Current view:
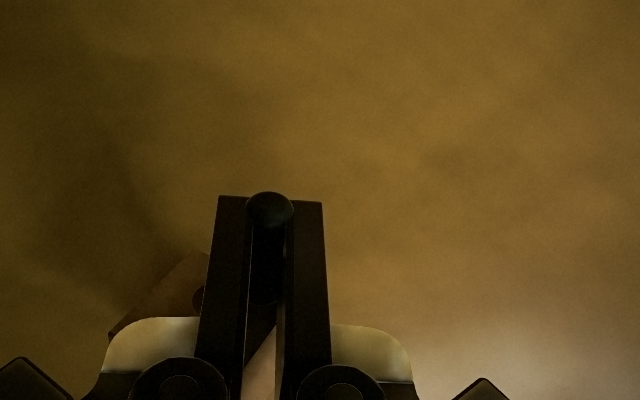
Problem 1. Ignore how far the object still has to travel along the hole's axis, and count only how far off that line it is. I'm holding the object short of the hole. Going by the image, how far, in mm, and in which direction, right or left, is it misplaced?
8.9 mm, right
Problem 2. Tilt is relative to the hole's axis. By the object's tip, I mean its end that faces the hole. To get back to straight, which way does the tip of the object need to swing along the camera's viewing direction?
Toward the camera
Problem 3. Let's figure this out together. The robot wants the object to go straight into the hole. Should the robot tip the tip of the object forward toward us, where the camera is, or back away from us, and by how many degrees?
Forward toward us, 2.5 degrees.
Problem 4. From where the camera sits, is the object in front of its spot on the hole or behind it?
behind
